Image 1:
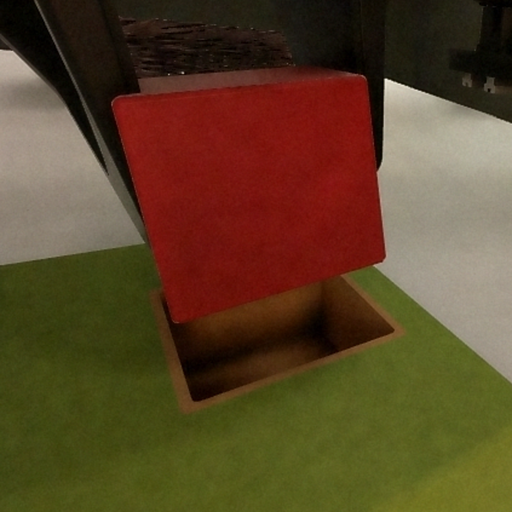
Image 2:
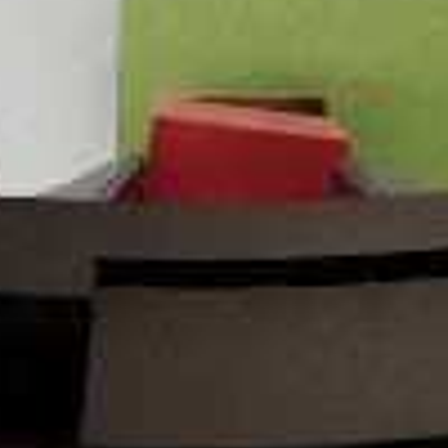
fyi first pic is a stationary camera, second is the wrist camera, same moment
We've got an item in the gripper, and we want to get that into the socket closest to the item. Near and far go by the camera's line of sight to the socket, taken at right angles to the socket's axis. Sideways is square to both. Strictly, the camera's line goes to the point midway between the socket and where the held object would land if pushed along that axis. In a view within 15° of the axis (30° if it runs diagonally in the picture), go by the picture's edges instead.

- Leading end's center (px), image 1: (273, 251)
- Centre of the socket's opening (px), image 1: (274, 311)
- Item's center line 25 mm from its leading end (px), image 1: (246, 101)
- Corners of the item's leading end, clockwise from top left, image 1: (174, 241), (333, 205), (388, 262), (173, 328)
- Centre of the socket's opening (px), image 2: (241, 180)
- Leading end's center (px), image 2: (234, 190)
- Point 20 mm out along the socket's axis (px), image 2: (225, 196)
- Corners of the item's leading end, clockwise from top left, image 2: (163, 95), (331, 117), (304, 280), (136, 259)
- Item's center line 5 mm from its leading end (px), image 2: (234, 196)
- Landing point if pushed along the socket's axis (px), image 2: (242, 182)
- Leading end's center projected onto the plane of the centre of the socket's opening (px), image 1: (273, 310)
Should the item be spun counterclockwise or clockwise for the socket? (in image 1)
Counterclockwise
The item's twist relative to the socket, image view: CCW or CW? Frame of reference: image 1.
CW
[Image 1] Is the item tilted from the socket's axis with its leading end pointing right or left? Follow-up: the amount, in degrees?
Right, 8.8 degrees
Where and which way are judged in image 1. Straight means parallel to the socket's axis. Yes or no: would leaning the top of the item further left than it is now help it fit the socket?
no
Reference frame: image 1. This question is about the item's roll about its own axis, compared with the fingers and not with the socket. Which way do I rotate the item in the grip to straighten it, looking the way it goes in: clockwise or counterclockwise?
counterclockwise
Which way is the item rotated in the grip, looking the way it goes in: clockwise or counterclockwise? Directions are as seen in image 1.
clockwise
